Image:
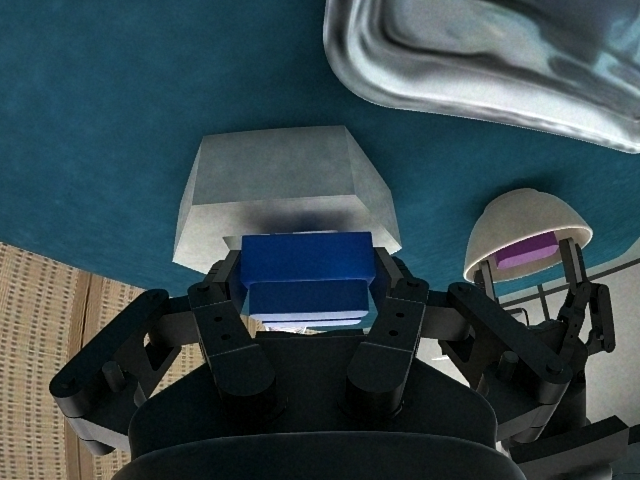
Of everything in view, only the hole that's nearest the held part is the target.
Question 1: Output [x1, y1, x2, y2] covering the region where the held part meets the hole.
[170, 90, 480, 400]
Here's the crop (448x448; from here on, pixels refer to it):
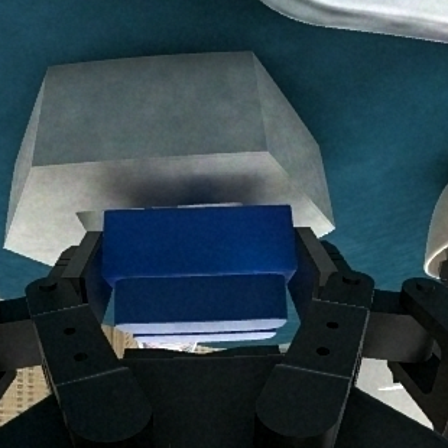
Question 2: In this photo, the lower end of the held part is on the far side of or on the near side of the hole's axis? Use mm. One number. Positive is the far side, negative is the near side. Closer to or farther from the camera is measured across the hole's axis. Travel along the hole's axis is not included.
-24.8
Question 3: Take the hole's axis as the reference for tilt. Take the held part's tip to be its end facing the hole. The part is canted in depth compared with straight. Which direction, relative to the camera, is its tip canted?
Toward the camera
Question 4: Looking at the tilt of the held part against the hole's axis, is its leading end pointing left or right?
right
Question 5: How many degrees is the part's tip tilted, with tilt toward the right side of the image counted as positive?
2°
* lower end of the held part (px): x=199, y=236
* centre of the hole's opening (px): x=165, y=240
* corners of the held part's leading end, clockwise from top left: x=103, y=208, x=291, y=202, x=269, y=257, x=133, y=261
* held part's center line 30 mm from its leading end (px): x=201, y=315
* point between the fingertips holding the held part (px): x=199, y=258
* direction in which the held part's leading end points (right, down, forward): [-0.04, -0.93, 0.36]
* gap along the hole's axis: 9.4 mm
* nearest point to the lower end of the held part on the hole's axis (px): x=165, y=260
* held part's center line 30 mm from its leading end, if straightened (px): x=204, y=314
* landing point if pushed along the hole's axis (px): x=198, y=214
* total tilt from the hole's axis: 5 degrees
